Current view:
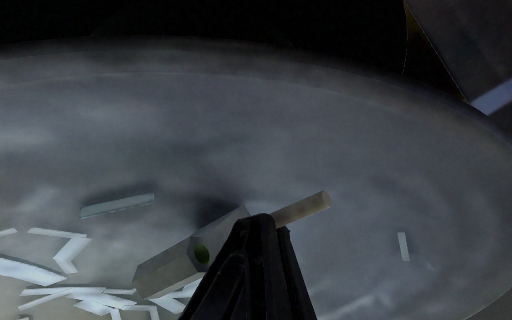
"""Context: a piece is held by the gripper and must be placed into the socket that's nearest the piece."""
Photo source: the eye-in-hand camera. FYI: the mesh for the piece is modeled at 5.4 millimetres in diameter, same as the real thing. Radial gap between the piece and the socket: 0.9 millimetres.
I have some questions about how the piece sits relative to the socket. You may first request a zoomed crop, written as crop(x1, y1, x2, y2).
crop(160, 140, 320, 300)
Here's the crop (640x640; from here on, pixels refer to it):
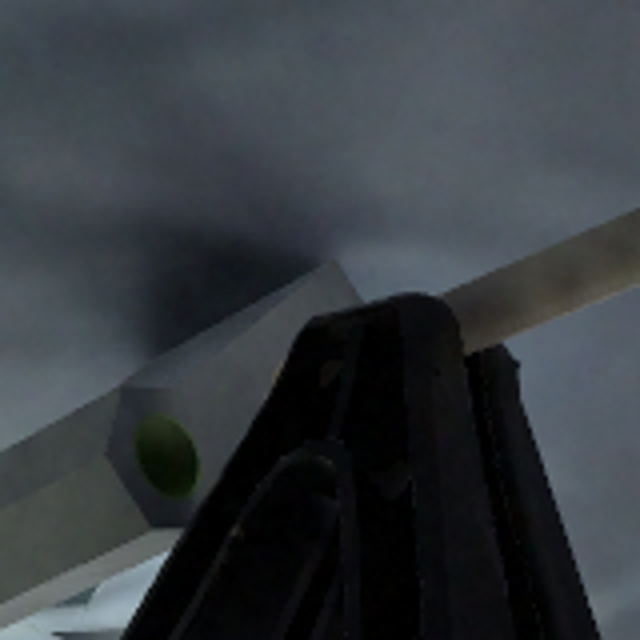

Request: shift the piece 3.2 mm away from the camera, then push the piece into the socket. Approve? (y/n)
No. That move goes the wrong way. Tilt the piece's tail end 3° up in the image, pivoting on its leading end. Move the piece 3.2 mm towards the camera. Then slide it straight in.

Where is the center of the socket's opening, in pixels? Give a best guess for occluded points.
[168, 456]

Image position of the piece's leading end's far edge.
[308, 384]

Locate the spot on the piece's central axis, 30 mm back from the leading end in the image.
[584, 268]

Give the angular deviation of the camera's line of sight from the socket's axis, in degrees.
48°

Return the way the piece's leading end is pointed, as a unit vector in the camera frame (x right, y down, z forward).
[-0.77, 0.41, 0.49]

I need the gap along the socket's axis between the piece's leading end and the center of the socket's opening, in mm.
12.6 mm

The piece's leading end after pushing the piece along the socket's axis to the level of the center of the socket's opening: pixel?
[190, 445]

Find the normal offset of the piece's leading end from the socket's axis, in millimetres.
3.2 mm
